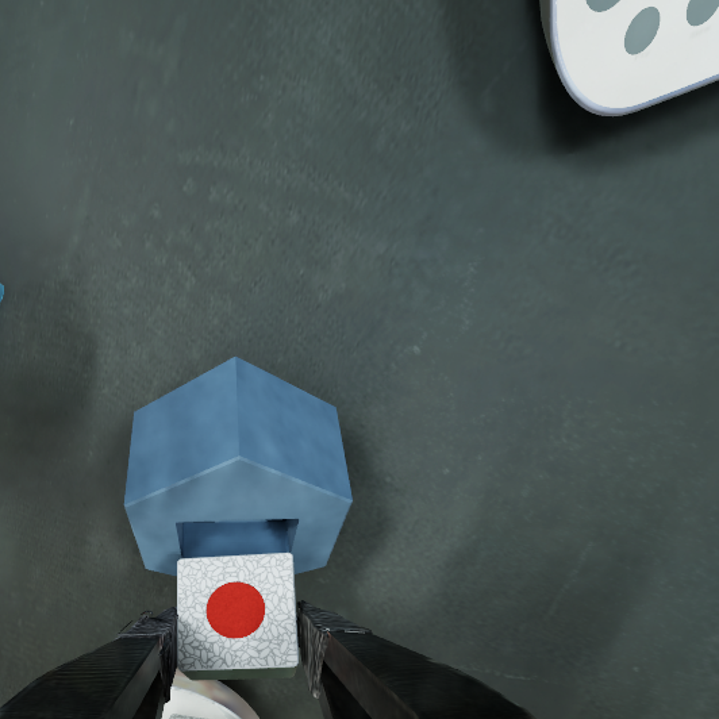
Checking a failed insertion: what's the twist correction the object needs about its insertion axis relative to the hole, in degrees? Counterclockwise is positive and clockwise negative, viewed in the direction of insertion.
-5°
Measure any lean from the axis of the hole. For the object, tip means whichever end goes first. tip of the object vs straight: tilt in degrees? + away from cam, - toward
-6°
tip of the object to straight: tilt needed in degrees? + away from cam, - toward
+6°
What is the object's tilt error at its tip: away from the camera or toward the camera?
The tip is off by 6° toward the camera.
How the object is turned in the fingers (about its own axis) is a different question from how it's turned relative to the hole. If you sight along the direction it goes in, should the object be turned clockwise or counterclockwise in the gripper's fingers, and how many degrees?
Clockwise, 6 degrees
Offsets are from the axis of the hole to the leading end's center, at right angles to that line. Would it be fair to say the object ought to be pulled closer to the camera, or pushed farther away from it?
pulled
